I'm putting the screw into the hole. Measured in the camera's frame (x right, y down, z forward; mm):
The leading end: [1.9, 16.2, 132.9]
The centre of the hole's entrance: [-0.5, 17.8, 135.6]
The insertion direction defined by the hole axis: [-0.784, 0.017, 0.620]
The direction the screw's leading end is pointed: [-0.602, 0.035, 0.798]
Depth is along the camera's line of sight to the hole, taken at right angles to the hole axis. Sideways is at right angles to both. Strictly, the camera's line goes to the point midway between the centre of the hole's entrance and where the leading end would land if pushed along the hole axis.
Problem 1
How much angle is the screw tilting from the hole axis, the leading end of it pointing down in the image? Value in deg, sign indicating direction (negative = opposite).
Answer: -1.1
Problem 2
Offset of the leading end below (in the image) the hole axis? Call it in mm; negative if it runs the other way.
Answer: -1
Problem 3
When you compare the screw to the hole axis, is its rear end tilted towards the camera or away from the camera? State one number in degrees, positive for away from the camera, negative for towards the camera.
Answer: -14.6
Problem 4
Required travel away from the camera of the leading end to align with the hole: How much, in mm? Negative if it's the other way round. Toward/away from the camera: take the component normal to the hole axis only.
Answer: 1
